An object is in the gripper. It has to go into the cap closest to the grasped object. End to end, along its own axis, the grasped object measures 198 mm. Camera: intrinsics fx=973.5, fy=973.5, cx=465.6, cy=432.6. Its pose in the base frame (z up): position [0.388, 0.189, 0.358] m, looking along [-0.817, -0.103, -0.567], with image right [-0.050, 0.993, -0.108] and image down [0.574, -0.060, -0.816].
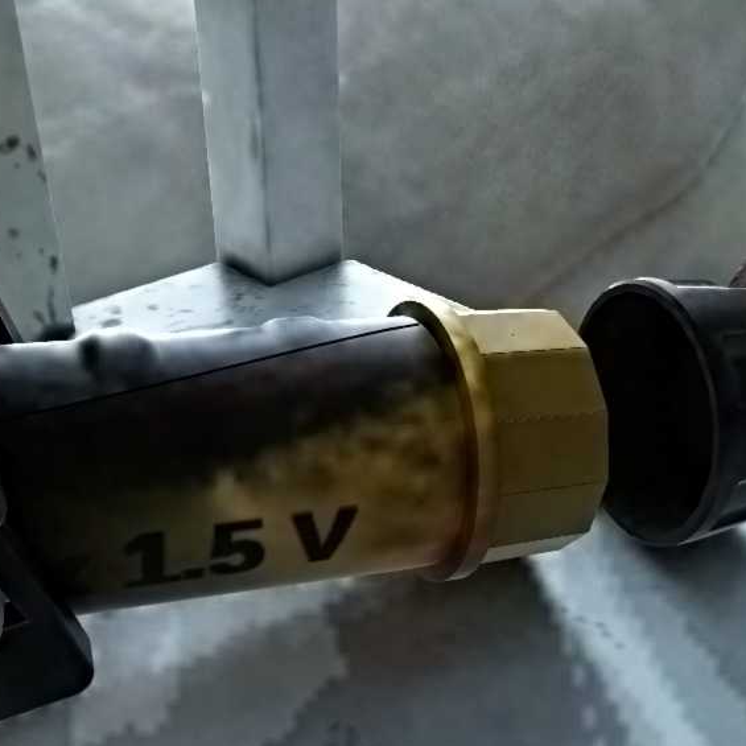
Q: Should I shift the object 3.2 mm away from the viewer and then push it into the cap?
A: Not yet. That move goes the wrong way. Swing the object's rear end 2.2° toward the bottom of the picture and 2.2° away from the viewer, pivoting on its leading end. Move the object 3.2 mm toward the viewer. Then push it straight in.

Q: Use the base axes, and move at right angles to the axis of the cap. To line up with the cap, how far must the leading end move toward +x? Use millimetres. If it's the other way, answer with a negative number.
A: 2.3

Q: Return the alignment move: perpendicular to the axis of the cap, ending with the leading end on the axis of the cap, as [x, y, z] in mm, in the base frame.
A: [2.3, 1.5, 1.6]

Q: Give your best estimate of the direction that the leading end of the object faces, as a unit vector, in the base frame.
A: [-0.45, 0.86, -0.26]

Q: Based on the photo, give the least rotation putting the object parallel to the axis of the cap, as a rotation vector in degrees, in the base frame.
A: [3, 1, -1]

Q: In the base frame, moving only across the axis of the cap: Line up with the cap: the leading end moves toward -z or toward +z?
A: +z
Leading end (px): (541, 428)
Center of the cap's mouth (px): (635, 414)
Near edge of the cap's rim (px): (711, 402)
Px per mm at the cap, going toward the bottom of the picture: 5.1
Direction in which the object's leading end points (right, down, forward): [0.90, -0.10, 0.43]
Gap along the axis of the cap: 19.0 mm
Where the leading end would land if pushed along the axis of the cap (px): (626, 415)
